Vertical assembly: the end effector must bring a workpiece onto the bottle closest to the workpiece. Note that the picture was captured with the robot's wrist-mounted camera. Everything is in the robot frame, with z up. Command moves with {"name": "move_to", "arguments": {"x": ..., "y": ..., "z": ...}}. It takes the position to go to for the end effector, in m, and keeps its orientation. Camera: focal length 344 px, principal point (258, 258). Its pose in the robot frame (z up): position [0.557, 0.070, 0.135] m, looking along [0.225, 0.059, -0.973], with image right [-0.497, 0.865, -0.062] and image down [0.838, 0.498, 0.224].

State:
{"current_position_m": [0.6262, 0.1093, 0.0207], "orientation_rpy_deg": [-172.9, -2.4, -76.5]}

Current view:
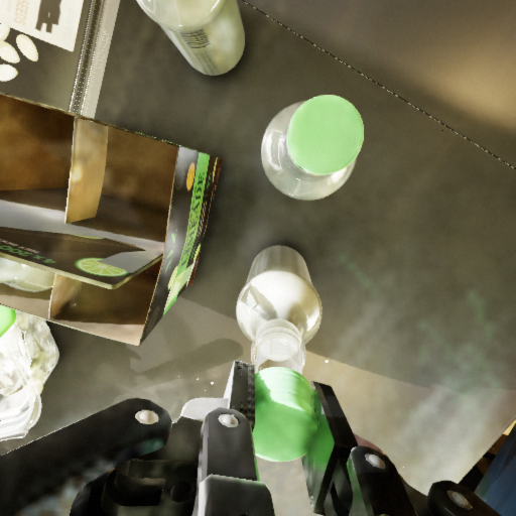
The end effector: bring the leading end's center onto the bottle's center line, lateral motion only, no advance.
{"name": "move_to", "arguments": {"x": 0.6262, "y": 0.1091, "z": 0.0207}}
